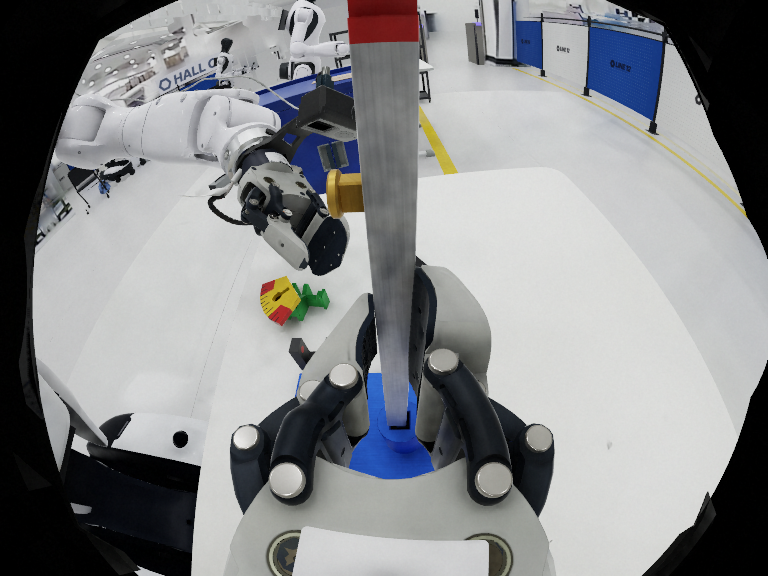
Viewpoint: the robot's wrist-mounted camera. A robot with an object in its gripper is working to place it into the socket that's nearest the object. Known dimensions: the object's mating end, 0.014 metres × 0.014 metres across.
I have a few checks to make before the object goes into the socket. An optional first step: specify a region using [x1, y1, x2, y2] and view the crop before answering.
[360, 380, 460, 480]
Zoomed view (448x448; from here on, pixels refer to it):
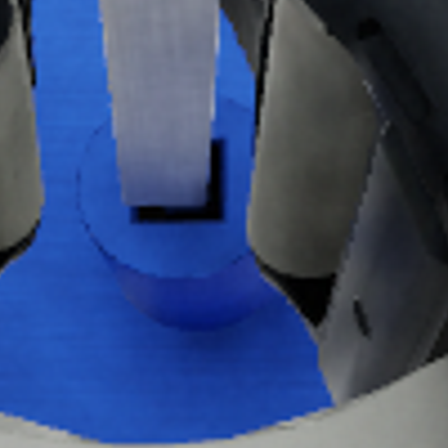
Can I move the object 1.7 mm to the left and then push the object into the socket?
No. That move goes the wrong way. Swing the object's back end 5 deg to the left and 4 deg further from the camera, pivoting on its bottom. Roll it 2 deg clockwise, as seen from its back end. Move the object 1.7 mm to the right. Then slide it straight in.
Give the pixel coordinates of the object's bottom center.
(164, 167)
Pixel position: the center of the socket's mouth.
(179, 181)
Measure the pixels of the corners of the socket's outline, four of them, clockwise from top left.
(137, 142), (223, 140), (222, 221), (134, 222)
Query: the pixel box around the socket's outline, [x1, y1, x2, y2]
[134, 140, 223, 222]
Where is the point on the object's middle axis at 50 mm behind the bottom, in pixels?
(161, 57)
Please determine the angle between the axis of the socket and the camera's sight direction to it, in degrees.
20 deg
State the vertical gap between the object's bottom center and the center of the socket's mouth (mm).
7.6 mm
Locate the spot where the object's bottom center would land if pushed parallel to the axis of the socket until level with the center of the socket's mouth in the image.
(169, 181)
